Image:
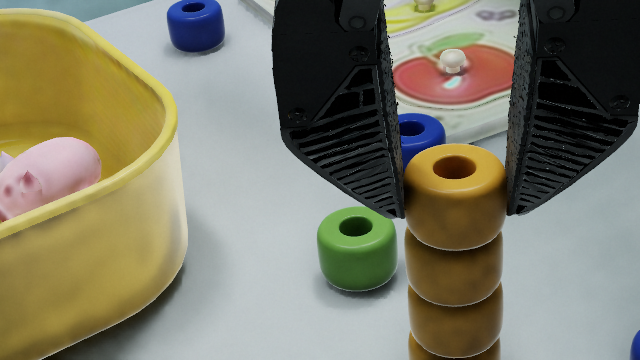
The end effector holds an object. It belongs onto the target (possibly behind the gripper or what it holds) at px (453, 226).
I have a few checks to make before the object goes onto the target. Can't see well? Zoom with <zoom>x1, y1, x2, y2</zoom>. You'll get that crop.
<zoom>350, 100, 550, 300</zoom>
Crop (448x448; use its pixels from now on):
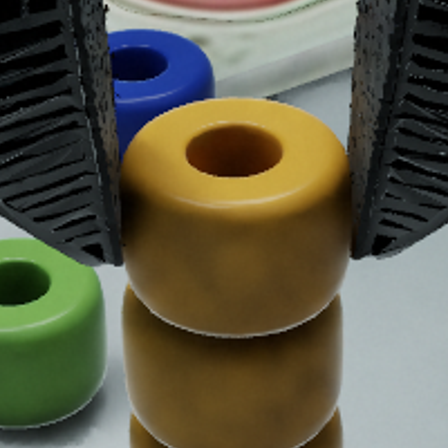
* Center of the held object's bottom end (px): (236, 279)
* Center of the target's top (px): (230, 282)
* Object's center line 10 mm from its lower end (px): (235, 212)
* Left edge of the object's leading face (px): (129, 280)
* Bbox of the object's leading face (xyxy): [130, 219, 344, 343]
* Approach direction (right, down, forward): [0.09, 0.83, 0.55]
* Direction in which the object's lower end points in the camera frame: [0.08, 0.83, 0.55]
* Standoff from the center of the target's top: 2.4 mm
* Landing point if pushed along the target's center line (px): (236, 294)

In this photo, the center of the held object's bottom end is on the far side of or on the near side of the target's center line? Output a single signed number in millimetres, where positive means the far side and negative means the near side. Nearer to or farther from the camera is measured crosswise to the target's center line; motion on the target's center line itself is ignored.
-2.5

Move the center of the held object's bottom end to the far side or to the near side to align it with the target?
Far side

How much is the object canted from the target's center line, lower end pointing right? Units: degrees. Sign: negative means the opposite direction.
0

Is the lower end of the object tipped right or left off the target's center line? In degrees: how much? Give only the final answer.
0°

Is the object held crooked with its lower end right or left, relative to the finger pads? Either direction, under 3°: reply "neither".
neither
